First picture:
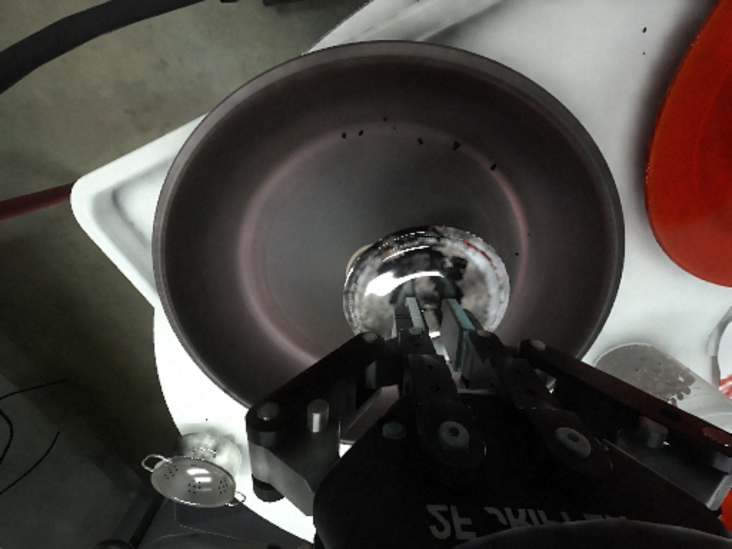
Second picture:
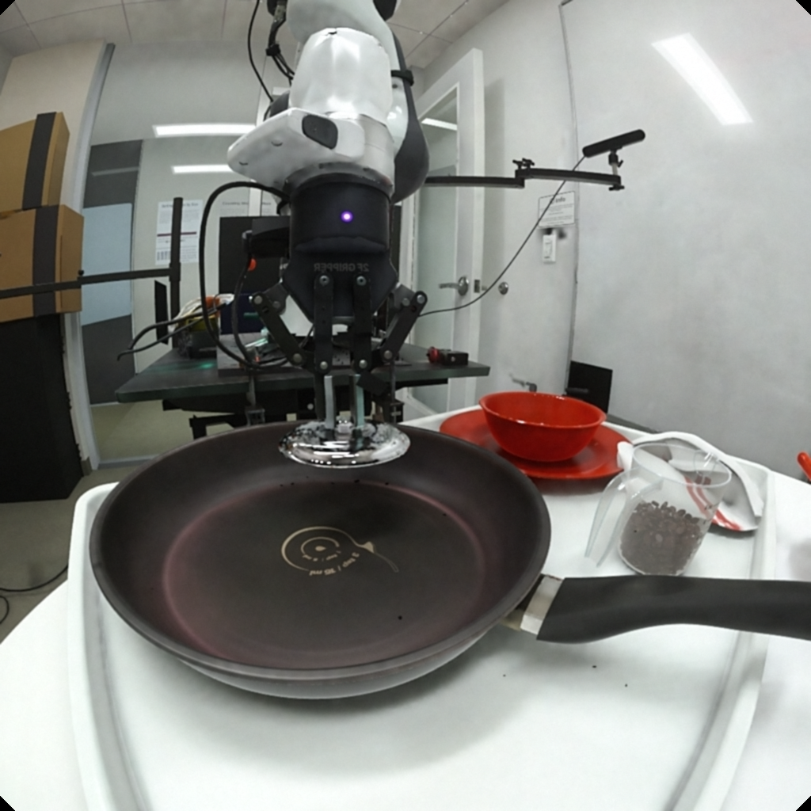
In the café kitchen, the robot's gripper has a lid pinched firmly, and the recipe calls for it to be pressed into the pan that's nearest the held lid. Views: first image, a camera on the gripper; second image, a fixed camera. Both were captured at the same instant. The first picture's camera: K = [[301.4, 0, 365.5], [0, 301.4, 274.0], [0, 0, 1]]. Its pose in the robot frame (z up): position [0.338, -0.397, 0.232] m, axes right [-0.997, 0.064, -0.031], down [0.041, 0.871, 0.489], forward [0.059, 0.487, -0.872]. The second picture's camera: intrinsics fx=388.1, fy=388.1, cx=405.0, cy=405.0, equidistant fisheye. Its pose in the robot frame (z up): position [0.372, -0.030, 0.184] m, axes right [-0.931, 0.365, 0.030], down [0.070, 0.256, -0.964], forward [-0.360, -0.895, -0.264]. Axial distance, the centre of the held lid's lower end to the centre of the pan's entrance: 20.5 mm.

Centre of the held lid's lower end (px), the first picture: (424, 302)
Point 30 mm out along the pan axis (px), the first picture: (382, 346)
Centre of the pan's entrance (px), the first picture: (381, 316)
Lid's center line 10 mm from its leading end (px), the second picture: (343, 429)
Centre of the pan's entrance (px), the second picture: (316, 486)
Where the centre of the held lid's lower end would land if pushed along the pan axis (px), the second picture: (344, 467)
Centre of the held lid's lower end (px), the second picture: (344, 442)
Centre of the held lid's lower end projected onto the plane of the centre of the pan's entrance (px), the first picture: (420, 284)
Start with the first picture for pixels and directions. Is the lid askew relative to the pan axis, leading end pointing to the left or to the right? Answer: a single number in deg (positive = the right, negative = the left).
0.0
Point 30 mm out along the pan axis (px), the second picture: (313, 445)
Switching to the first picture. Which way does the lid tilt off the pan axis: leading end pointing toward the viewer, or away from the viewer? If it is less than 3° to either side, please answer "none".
none
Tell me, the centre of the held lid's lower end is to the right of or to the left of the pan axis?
Right
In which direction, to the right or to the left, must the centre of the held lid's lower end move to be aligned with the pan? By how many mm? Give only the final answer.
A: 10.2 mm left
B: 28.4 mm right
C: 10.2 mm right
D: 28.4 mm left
D
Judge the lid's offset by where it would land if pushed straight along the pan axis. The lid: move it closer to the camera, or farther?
Farther
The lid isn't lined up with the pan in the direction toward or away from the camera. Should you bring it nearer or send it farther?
Farther
